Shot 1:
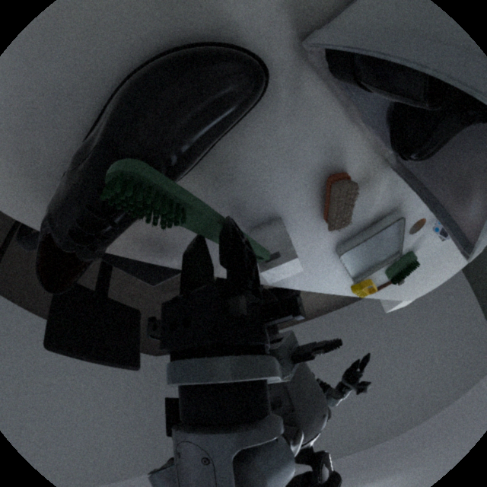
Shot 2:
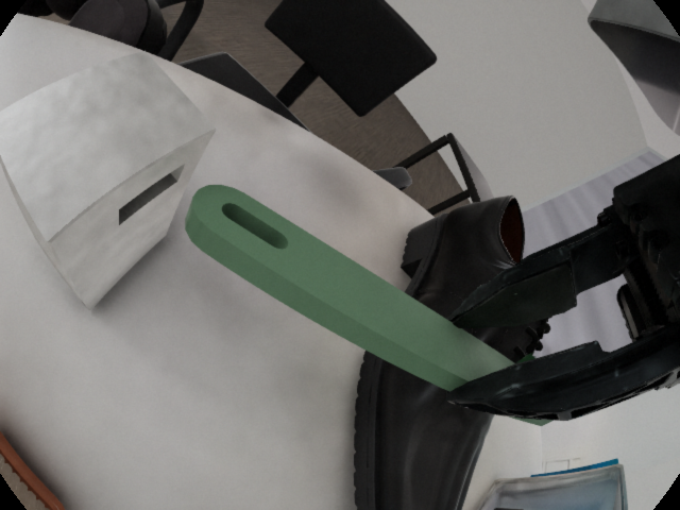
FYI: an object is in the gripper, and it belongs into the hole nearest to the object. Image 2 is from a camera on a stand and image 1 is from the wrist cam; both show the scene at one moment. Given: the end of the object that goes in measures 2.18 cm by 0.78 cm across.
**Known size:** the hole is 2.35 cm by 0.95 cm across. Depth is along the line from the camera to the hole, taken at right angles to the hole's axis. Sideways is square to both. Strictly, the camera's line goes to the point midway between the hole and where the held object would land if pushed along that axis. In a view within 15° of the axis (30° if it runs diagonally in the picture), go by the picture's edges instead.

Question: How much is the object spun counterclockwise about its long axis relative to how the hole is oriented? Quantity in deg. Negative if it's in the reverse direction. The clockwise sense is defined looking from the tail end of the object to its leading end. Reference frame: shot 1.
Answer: -17
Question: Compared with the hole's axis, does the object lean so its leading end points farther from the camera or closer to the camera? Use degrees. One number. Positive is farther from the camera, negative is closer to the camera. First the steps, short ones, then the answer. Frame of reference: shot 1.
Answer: Leading end at (265, 258)
50 mm back along its center line: (244, 246)
If it were straight, that would be at (249, 235)
The difference has a component of 5.5 px closer to the camera
At about 0.74 px/mm, that's 5.5 / 0.74 = 7.4 mm
Its tail end leans asin(7.4 / 50) = 9° that way, so its leading end points farther from the camera
So: 9
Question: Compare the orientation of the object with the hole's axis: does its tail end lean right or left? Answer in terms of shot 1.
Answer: Left
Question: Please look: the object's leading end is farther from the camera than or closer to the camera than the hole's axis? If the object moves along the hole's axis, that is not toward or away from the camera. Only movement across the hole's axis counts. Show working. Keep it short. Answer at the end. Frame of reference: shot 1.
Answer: Shot 1: leading end at (265, 258), hole at (271, 257)
Shot 2: leading end at (194, 200), hole at (151, 193)
Let g be the gap along the axis, d the offset away from shot 1's camera, and s the offset to the right in shot 1
s ≈ -7.1 mm
In shot 1 it looks 3.8 mm out along the axis: 0.55 g + 0.83 d + 0.02 s = 3.8
In shot 2 it looks 9.6 mm out along the axis: 0.95 g + 0.32 d - 0.07 s = 9.6
Solving: g = 10.3 mm, d = -2.1 mm
So: Closer
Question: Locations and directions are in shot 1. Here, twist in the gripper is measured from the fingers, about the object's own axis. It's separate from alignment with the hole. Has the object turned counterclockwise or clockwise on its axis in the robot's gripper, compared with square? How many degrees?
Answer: Clockwise, 15°
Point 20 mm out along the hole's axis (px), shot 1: (266, 249)
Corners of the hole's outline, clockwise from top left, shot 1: (262, 258), (279, 251), (281, 256), (263, 264)
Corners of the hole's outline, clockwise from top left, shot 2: (119, 209), (185, 163), (177, 181), (118, 226)
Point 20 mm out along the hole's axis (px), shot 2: (199, 246)
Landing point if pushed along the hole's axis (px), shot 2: (170, 174)
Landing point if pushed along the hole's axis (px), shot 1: (267, 261)
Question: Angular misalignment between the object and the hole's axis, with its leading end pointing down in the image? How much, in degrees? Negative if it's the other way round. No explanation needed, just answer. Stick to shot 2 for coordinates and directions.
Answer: 13
